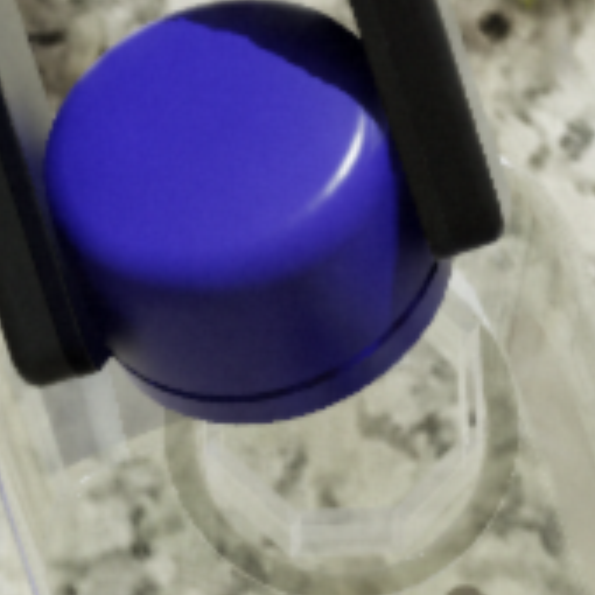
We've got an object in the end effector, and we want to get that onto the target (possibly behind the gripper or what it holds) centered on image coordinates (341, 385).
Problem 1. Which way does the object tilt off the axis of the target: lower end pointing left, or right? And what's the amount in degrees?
15 deg right

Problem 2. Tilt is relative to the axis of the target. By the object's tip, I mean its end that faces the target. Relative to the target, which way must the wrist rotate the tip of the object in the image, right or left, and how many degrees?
Left, 15 degrees

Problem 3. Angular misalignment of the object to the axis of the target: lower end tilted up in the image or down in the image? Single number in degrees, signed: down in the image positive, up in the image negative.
+23

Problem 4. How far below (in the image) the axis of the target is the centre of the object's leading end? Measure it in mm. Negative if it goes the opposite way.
-7.7

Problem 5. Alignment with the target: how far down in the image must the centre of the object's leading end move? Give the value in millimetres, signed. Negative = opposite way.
+7.7

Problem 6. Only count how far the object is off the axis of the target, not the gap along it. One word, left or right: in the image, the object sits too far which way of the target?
left

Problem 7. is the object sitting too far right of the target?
no

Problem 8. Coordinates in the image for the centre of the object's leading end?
(276, 271)

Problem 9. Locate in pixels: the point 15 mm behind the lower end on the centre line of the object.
(225, 164)

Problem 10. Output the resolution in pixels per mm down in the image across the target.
11.6

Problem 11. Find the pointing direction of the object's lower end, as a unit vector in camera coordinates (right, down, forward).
[0.26, 0.57, 0.78]

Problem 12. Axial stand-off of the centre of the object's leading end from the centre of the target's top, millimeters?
Can't tell exactly when looking along the axis: about 0 to 20 mm. A look from the side would settle it.

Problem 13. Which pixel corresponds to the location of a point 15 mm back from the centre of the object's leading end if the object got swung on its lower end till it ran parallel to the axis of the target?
(274, 230)

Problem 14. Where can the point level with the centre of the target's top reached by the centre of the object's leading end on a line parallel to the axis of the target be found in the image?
(277, 296)
